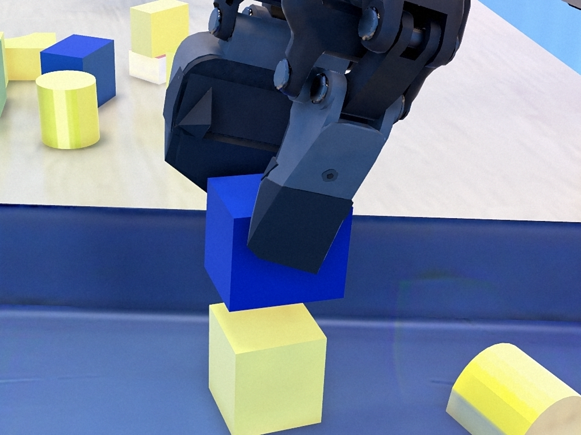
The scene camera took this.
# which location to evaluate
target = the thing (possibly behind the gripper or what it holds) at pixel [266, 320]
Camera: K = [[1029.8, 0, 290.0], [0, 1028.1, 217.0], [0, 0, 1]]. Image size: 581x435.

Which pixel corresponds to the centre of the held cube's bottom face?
(272, 282)
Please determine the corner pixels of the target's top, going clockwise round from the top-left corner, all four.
(208, 304), (294, 291), (327, 337), (235, 353)
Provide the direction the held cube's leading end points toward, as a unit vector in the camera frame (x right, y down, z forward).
[-0.07, 0.89, 0.44]
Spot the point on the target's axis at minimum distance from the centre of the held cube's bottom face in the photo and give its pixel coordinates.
(267, 291)
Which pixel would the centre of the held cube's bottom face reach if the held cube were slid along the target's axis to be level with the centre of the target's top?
(271, 311)
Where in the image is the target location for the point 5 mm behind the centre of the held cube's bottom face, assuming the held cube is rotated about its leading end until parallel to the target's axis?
(273, 267)
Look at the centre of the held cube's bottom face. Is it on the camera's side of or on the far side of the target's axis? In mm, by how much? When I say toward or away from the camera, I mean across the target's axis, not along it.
5.7 mm to the far side
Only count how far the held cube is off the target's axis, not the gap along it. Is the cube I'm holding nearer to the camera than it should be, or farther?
It's farther than it should be.
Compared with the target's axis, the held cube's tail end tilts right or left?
Right
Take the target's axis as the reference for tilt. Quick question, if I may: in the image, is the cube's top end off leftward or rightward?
It is off 2° rightward.
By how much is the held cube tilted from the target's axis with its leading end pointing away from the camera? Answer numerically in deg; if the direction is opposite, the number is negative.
0
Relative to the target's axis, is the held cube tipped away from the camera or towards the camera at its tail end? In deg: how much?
0°
